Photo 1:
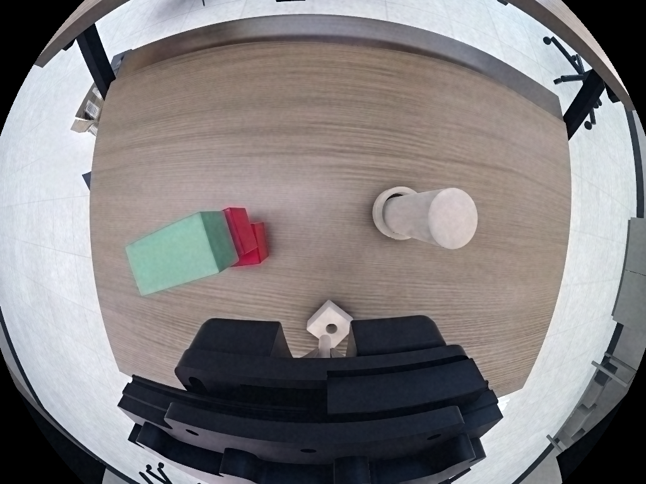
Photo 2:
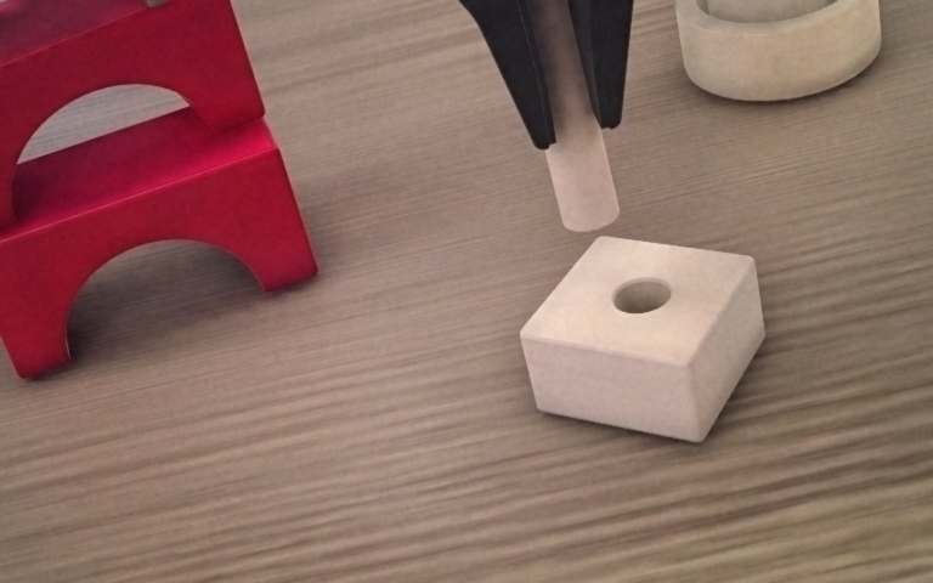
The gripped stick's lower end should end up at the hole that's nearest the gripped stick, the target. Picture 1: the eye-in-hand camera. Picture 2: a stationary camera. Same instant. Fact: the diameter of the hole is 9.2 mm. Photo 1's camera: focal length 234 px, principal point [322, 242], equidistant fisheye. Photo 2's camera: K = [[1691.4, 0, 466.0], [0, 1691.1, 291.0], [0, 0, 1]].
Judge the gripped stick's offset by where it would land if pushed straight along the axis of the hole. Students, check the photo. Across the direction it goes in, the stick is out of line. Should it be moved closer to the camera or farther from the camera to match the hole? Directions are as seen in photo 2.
Farther

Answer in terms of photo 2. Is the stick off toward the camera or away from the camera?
toward the camera

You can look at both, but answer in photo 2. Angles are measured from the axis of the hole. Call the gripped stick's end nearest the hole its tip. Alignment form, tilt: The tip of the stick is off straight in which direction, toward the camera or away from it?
The tip is off straight by 6.2° toward the camera.

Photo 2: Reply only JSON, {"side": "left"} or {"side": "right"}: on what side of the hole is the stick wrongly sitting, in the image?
{"side": "left"}

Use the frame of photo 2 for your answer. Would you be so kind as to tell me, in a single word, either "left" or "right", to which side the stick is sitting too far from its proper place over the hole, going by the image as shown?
left

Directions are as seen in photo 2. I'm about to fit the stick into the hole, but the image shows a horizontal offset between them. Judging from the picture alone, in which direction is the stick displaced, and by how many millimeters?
Left, 5.4 mm.

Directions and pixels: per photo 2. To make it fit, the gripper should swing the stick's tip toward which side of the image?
Left

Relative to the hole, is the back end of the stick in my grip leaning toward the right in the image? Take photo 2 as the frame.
No

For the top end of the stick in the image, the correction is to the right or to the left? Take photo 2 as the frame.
right
